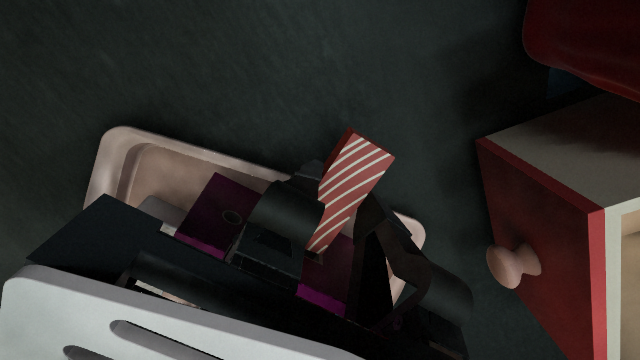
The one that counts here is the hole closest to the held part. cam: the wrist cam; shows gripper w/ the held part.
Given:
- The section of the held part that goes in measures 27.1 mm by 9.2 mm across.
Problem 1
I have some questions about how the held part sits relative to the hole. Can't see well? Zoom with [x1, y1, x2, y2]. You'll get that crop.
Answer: [220, 110, 430, 320]
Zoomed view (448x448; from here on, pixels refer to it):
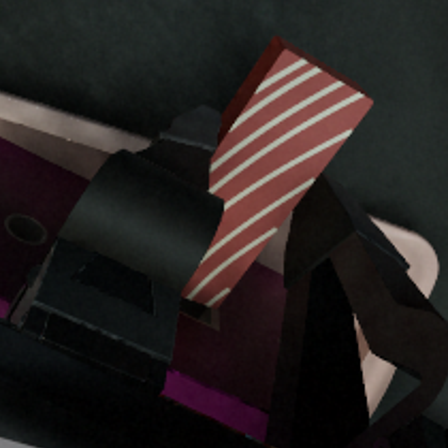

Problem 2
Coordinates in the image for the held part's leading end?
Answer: (172, 283)

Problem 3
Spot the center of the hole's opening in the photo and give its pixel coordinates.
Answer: (167, 293)

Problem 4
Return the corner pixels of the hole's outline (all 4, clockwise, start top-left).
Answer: (123, 262), (210, 302), (211, 325), (120, 284)

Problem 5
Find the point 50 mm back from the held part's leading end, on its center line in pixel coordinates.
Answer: (273, 141)

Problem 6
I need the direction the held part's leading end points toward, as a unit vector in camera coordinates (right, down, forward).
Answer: [-0.52, 0.77, 0.36]

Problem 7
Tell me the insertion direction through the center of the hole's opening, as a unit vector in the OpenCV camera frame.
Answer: [-0.51, 0.79, 0.35]

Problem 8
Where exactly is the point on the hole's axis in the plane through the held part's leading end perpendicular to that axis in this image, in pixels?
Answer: (172, 285)

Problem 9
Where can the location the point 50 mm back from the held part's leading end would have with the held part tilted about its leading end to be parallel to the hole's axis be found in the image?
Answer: (270, 139)

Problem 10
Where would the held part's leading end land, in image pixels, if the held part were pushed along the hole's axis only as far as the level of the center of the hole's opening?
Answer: (166, 291)

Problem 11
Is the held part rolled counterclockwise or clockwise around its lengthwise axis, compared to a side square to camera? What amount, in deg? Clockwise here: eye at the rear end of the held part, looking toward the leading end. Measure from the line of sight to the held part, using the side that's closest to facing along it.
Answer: counterclockwise, 27.8°

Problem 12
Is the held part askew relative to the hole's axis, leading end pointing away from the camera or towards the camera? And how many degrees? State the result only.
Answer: away, 0.4°

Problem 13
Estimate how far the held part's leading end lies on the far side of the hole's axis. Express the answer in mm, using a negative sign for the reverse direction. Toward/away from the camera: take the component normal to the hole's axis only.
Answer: +0.8

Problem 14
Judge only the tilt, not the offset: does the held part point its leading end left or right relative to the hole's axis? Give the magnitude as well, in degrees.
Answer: left, 1.2°

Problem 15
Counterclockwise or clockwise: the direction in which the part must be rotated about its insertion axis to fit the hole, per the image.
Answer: clockwise

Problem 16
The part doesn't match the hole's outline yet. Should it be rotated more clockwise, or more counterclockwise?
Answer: It should be rotated more clockwise.

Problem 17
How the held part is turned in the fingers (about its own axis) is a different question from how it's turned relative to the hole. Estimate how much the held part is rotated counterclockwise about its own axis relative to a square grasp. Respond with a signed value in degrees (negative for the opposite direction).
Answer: +10.2
